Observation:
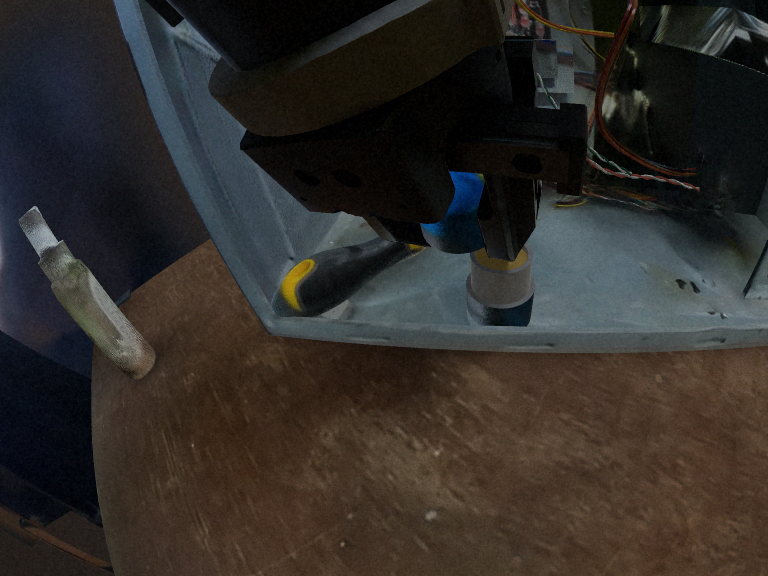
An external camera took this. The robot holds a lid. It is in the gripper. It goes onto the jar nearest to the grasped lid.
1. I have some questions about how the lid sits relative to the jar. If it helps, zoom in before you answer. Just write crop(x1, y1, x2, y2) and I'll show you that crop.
crop(380, 100, 610, 330)
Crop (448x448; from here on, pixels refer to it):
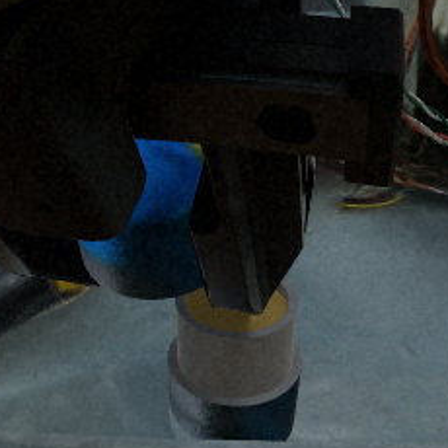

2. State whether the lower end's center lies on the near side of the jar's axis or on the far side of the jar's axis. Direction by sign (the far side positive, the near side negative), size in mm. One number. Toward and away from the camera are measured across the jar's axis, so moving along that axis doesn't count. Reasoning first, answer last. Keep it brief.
Lower end at x=159, y=244, jar at x=236, y=297
Gap along the axis ≈ 10.9 mm
Pushed straight on, it lands at x=162, y=285
Its miss has a component of 13.9 px to the far side
Scale that way ≈ 2.71 px/mm
Offset = 13.9 / 2.71 = 5.1 mm
Answer: 5.1

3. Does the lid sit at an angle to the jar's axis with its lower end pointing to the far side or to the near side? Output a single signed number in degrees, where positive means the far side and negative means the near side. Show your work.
Lower end at x=159, y=244
10 mm back along its center line: x=152, y=208
If it were straight, that would be at x=155, y=203
The difference has a component of 4.8 px to the near side
At about 2.36 px/mm, that's 4.8 / 2.36 = 2.0 mm
Its top leans asin(2.0 / 10) = 12° that way, so its lower end points to the far side
Answer: 12

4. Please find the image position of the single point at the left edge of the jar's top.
x=174, y=298

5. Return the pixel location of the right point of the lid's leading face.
x=236, y=239

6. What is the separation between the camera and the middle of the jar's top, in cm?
14.3 cm

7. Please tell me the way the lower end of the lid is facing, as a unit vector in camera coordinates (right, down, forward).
[0.29, 0.58, 0.76]

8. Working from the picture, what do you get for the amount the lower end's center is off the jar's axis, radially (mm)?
17.1 mm
